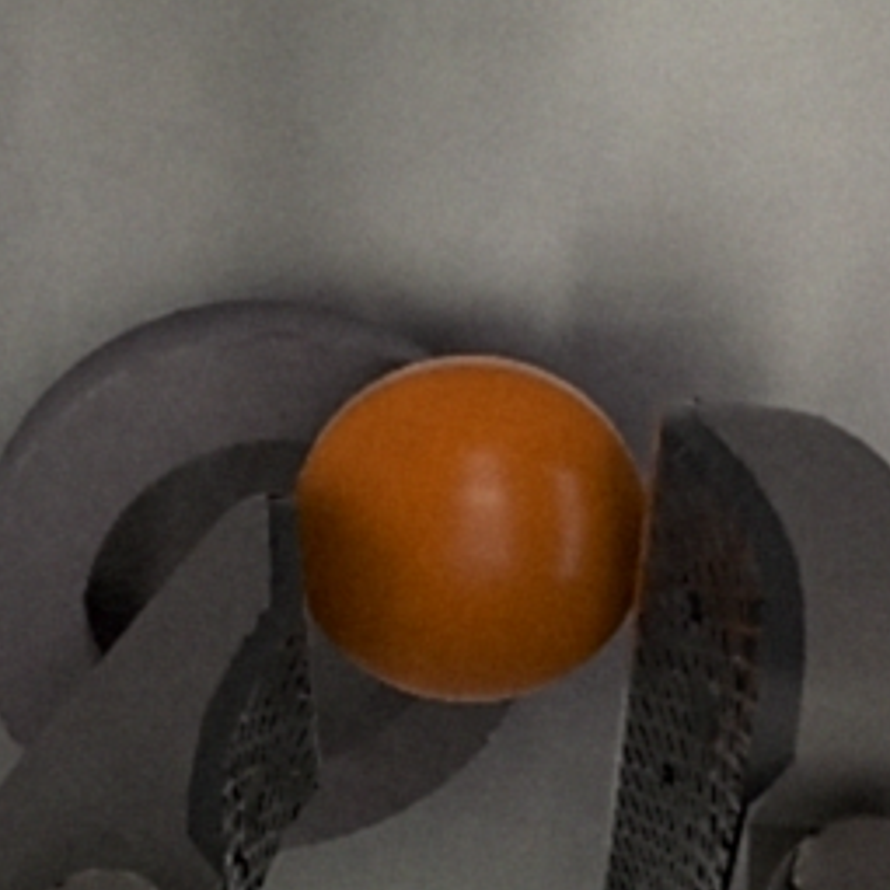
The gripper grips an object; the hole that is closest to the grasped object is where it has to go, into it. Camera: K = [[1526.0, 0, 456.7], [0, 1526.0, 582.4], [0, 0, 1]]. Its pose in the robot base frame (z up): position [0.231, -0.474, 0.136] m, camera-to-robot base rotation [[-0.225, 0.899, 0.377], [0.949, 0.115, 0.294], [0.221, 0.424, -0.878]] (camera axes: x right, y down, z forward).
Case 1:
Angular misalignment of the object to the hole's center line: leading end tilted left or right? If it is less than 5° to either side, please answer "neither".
Right

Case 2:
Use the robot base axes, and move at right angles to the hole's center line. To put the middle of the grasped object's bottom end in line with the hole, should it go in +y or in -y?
-y

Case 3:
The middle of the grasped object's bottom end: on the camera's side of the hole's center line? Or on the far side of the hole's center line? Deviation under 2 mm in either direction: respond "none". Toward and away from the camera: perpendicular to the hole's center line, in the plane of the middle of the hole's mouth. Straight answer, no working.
Camera's side

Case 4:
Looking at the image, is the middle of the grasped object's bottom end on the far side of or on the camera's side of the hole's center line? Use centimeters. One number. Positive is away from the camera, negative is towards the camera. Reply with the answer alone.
-0.5

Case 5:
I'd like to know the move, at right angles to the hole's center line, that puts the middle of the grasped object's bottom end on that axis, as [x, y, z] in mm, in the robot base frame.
[14.6, -13.9, 0.0]

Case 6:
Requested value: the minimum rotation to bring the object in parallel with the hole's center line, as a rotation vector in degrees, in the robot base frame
[-13, -2, 0]

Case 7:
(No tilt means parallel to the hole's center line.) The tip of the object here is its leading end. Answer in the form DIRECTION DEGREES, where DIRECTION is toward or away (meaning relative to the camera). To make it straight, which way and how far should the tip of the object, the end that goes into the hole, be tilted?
toward 5
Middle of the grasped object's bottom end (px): (469, 514)
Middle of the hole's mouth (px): (273, 614)
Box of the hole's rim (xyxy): [83, 440, 453, 772]
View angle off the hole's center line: 27°
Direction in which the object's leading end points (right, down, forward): [0.00, -0.41, 0.91]
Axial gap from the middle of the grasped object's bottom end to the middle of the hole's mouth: 0.6 cm
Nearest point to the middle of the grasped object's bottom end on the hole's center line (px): (281, 645)
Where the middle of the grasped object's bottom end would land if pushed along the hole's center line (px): (453, 488)
